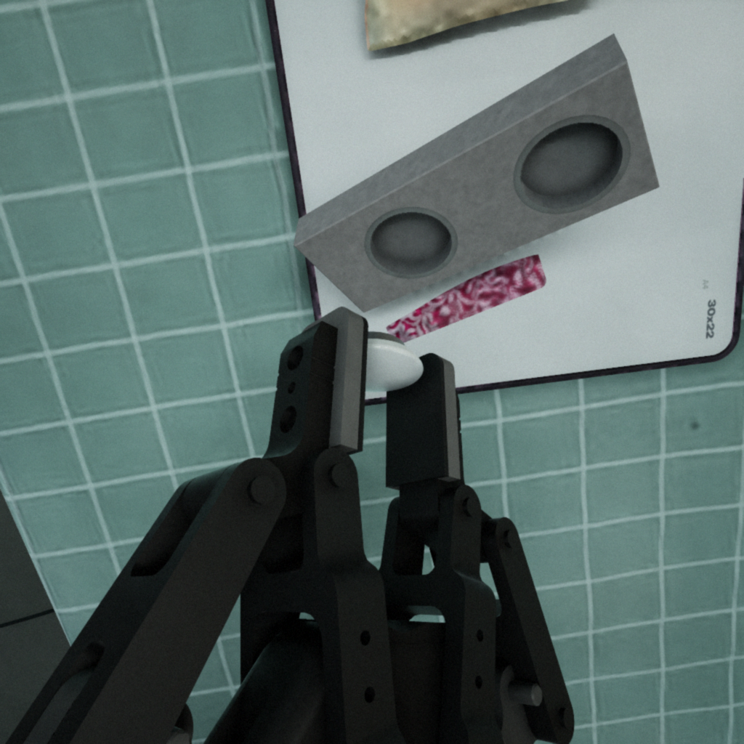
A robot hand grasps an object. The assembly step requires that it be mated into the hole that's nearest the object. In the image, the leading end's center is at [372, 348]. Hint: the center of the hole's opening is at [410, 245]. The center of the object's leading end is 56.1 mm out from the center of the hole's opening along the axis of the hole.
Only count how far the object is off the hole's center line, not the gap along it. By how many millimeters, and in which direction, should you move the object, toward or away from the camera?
10.8 mm away from the camera
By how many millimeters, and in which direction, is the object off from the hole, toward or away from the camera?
10.8 mm toward the camera
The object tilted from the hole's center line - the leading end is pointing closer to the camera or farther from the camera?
Closer
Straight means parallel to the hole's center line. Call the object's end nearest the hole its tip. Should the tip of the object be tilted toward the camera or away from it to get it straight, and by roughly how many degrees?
Away from the camera, 8°
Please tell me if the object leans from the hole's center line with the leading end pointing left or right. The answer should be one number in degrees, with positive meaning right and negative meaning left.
-1
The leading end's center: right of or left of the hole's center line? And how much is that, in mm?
11.4 mm left
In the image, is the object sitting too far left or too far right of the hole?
Left
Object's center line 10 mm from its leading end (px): [371, 378]
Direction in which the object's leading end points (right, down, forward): [0.02, -0.90, 0.43]
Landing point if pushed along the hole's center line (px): [380, 221]
